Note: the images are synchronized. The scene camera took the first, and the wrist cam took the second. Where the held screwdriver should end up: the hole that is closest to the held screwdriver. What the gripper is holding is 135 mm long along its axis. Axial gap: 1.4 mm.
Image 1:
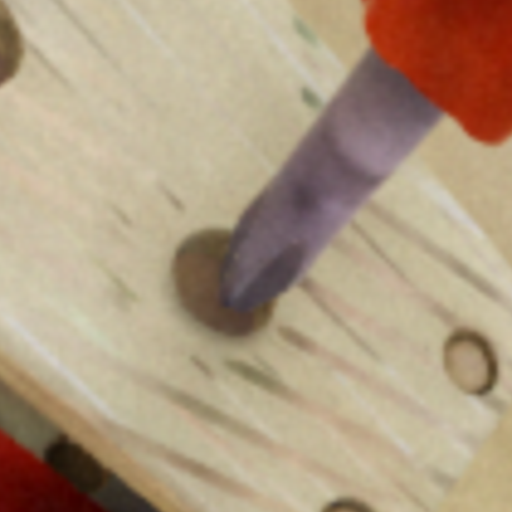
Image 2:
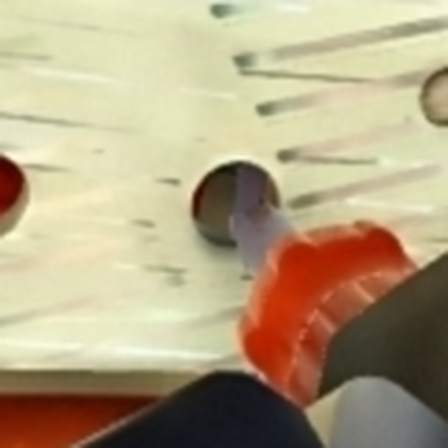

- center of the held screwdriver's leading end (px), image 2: (245, 220)
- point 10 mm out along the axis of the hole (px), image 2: (248, 225)
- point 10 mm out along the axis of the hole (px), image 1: (252, 252)
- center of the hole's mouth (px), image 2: (235, 204)
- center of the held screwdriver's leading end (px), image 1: (231, 297)
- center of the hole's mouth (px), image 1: (226, 281)
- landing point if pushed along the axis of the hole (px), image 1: (227, 301)

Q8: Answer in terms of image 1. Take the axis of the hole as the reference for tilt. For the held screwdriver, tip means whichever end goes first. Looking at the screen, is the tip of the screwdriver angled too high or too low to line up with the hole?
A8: Too low

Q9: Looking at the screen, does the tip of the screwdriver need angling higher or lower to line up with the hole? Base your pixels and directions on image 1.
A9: Higher

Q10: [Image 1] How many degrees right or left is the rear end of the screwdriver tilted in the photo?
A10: 3° right.

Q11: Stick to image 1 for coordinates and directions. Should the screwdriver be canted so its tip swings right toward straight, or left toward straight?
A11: Right
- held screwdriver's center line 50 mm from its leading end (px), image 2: (323, 303)
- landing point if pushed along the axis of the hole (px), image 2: (243, 217)

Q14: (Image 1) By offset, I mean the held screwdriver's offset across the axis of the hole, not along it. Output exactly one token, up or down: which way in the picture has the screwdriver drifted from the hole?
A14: down

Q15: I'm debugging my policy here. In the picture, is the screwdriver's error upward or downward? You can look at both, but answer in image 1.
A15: Downward
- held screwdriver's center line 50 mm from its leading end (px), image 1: (429, 55)
